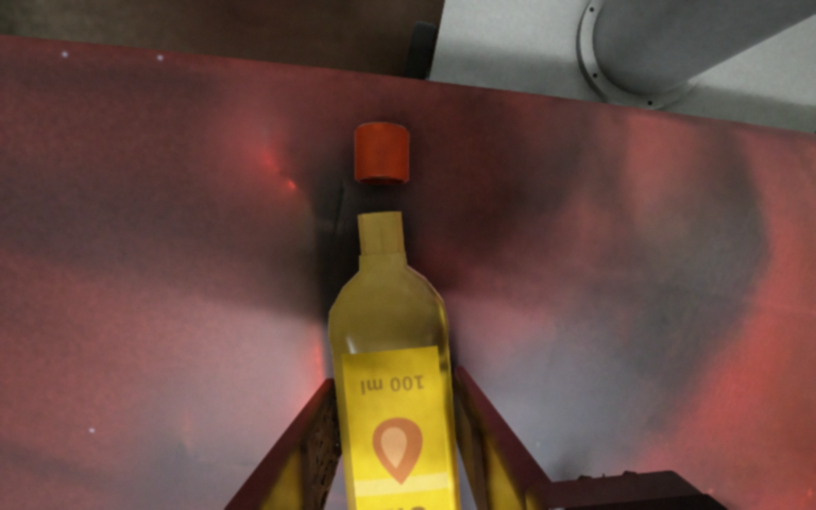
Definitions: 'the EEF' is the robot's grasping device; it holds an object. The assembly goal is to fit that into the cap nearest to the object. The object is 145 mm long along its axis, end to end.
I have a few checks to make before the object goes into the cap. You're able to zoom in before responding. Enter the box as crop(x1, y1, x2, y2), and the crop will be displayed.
crop(220, 100, 480, 360)
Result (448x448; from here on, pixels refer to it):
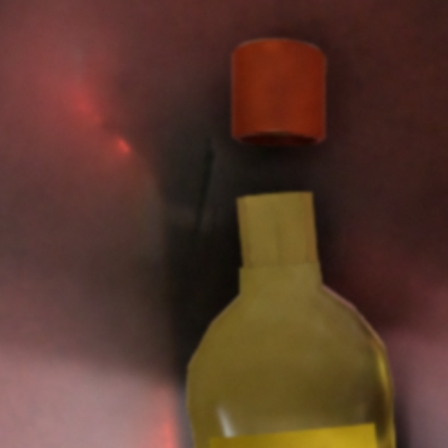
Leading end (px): [274, 195]
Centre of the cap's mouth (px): [278, 140]
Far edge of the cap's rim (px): [278, 145]
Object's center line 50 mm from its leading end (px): [294, 426]
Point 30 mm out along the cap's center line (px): [278, 276]
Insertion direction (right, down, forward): [0.01, -1.00, -0.07]
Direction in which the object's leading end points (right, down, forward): [-0.08, -0.99, -0.07]
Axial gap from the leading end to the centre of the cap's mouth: 12 mm
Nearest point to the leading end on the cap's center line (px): [278, 196]
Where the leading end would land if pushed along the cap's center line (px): [274, 136]
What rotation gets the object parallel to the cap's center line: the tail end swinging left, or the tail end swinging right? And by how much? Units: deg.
Left, 5°
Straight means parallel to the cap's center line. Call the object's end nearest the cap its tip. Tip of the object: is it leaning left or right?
Left.
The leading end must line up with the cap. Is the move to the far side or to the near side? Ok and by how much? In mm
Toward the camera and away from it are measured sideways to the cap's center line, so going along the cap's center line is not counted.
Can't tell exactly from this view: probably between 3 mm to the near side and 10 mm to the far side. I'd look again from closer, or from another side.
